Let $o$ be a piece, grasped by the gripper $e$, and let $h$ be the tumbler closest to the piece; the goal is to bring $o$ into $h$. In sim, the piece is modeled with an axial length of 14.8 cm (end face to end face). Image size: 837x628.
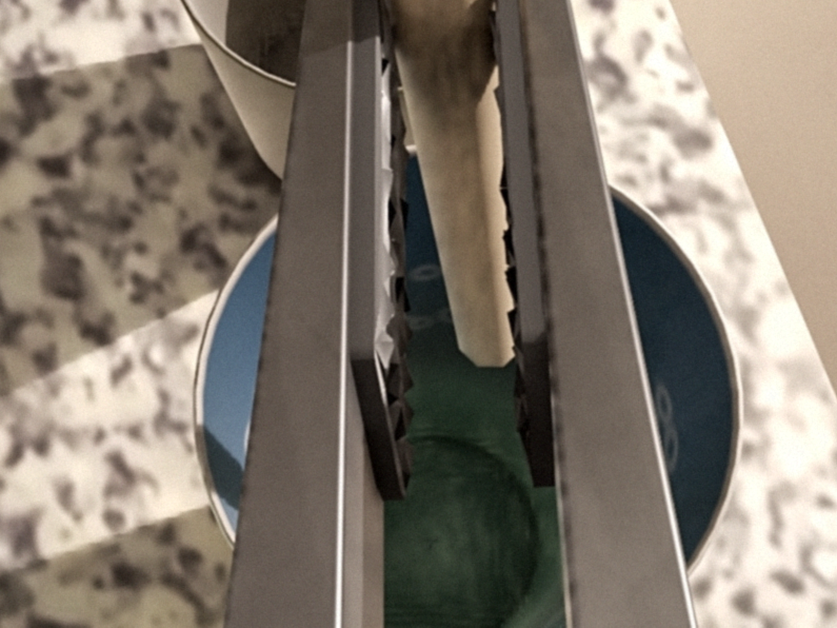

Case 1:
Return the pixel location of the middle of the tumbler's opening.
x=470, y=391
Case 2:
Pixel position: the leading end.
x=490, y=336
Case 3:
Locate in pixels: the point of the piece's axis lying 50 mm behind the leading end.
x=475, y=231
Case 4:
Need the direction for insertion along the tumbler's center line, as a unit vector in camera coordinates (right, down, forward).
[-0.07, 0.42, 0.91]
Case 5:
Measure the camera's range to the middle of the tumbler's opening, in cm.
25.7 cm
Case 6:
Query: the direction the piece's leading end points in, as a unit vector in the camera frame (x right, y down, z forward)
[0.05, 0.41, 0.91]
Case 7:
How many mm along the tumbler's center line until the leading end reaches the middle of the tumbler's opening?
1.7 mm
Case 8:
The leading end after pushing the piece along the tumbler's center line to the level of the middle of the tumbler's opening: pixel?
x=489, y=339
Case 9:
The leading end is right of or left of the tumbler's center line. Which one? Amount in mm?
Right, 0.8 mm
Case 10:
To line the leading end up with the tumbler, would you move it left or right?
Left
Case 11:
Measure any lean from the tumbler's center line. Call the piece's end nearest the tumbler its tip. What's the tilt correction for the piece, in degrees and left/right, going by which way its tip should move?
7° left
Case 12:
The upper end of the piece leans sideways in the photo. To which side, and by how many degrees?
Left, 7°
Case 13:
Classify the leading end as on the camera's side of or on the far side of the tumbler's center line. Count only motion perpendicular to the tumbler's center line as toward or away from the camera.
Far side
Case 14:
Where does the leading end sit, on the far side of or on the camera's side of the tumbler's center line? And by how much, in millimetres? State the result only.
Far side, 9.4 mm
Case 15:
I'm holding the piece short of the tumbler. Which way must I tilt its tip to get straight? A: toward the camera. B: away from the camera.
A
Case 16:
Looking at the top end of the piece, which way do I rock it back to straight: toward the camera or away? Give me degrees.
Away from the camera, 2°
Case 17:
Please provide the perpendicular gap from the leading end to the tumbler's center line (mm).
9.4 mm
